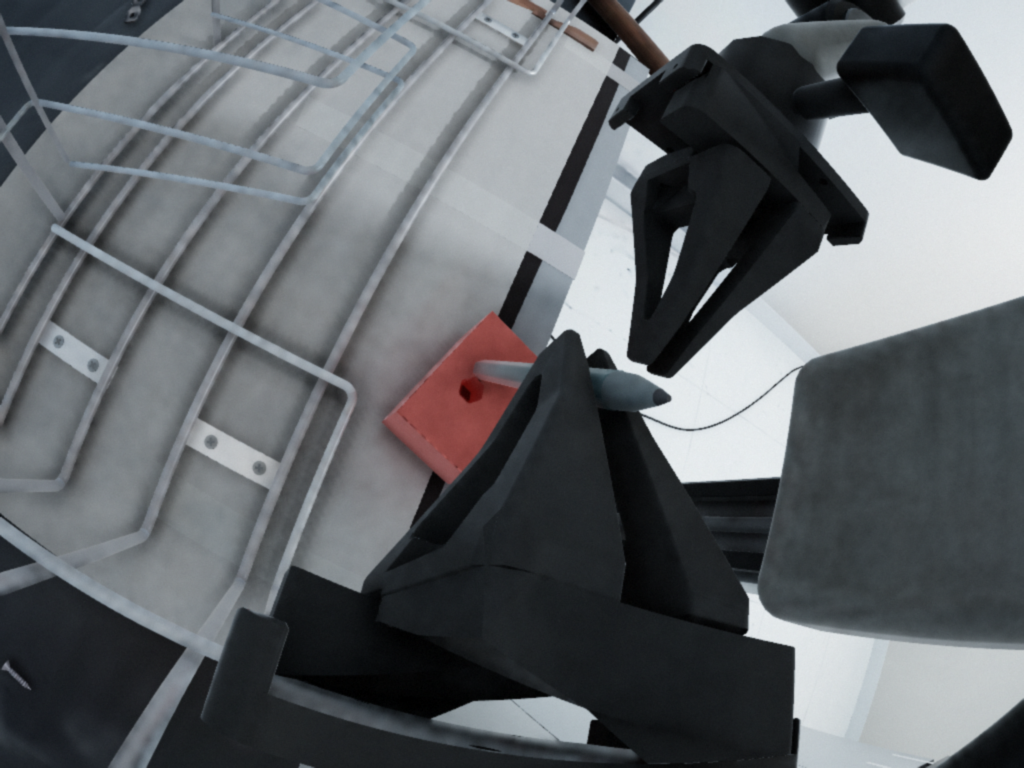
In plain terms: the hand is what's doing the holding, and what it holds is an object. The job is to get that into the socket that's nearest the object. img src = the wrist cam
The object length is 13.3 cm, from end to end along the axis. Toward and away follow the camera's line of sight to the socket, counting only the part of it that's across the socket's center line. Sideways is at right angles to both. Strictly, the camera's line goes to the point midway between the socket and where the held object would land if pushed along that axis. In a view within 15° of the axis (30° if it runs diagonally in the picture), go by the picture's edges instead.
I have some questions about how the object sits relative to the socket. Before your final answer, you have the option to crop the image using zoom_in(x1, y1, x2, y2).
zoom_in(430, 330, 530, 430)
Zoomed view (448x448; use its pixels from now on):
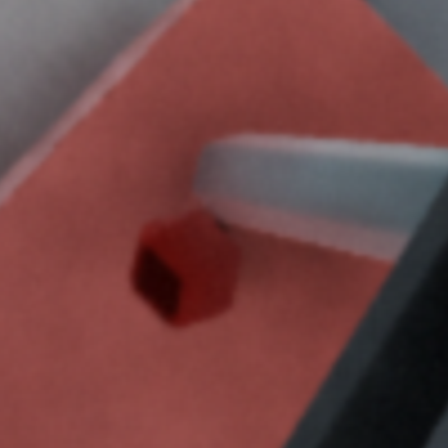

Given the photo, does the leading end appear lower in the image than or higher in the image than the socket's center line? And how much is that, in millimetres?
5.4 mm higher

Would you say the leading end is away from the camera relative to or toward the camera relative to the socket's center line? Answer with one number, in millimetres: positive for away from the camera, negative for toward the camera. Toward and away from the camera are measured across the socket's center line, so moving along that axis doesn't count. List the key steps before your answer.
Leading end at [234, 177], socket at [186, 268]
Gap along the axis ≈ 3.5 mm
Pushed straight in, it lands at [221, 185]
Its miss has a component of 70.8 px away from the camera
Scale that way ≈ 9.47 px/mm
Offset = 70.8 / 9.47 = 7.5 mm
So: 7.5

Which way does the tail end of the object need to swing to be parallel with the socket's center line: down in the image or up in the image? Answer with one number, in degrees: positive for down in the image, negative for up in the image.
-10

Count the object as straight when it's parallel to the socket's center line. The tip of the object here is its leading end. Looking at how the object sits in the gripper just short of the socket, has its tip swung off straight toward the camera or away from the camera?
Its tip has swung 13° away from the camera.

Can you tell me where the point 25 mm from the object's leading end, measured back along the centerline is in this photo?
[307, 188]

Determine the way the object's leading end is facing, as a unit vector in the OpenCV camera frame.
[-0.31, -0.07, 0.95]

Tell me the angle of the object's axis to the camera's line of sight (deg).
15

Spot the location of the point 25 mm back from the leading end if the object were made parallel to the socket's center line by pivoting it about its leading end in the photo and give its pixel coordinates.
[338, 116]
